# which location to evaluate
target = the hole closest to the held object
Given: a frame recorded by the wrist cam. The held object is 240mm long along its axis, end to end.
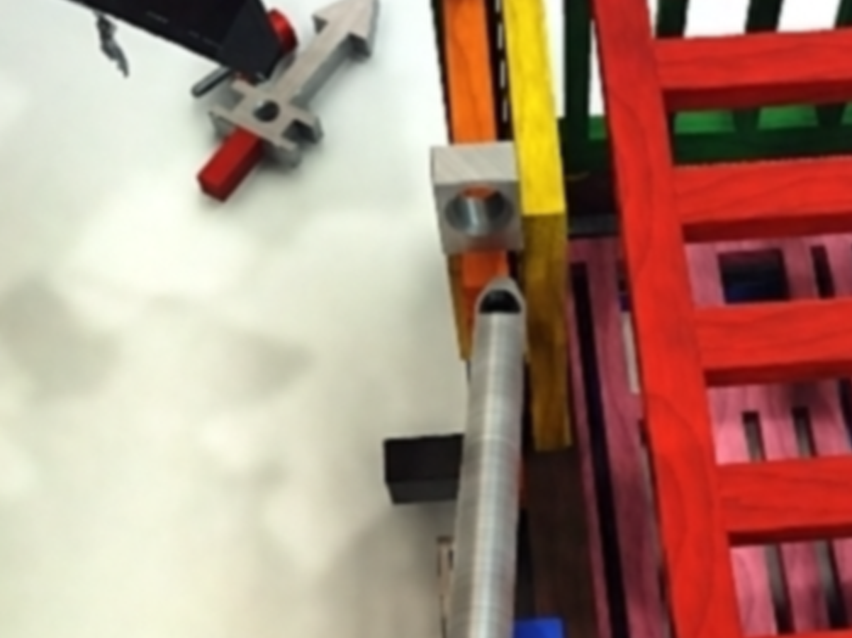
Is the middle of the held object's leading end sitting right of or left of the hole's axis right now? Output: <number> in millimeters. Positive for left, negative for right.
-3
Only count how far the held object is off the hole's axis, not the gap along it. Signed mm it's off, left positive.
-3 mm
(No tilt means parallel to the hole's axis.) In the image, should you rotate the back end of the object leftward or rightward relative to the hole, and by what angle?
Rightward, 5.0°
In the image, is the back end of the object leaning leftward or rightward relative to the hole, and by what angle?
Leftward, 5.0°
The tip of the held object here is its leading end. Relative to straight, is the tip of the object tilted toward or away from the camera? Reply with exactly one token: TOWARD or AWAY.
AWAY
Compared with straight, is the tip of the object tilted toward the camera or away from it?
The tip is tilted 20.2° away from the camera.
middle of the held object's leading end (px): [502, 286]
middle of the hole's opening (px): [479, 211]
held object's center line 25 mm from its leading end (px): [496, 382]
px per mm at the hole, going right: 6.0
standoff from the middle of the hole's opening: 15 mm
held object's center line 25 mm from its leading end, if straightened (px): [513, 421]
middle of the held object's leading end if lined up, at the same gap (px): [484, 288]
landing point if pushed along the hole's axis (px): [496, 210]
